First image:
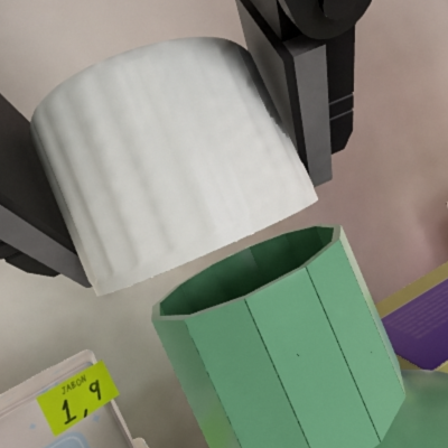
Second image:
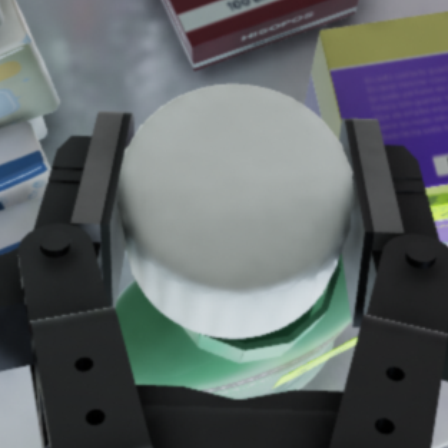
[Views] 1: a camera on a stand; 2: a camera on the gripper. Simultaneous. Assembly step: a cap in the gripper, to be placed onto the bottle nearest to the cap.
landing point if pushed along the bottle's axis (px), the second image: (231, 243)
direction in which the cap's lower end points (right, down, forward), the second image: [-0.01, 0.43, 0.90]
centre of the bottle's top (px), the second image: (251, 259)
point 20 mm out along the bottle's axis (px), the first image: (203, 165)

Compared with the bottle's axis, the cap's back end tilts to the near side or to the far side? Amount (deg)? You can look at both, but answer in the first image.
4.7° to the far side
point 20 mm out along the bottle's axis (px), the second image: (256, 240)
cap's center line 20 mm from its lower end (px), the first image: (172, 148)
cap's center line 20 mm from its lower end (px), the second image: (235, 207)
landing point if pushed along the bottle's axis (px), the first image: (225, 271)

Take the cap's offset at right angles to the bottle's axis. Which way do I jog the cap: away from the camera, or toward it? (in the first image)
toward
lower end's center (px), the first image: (213, 245)
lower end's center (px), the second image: (231, 238)
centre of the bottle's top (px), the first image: (247, 265)

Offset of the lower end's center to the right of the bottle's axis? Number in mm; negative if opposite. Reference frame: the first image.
-4.2

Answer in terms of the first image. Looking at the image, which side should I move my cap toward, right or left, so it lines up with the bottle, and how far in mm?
Right, 4.2 mm

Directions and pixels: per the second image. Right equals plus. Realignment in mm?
4.3 mm
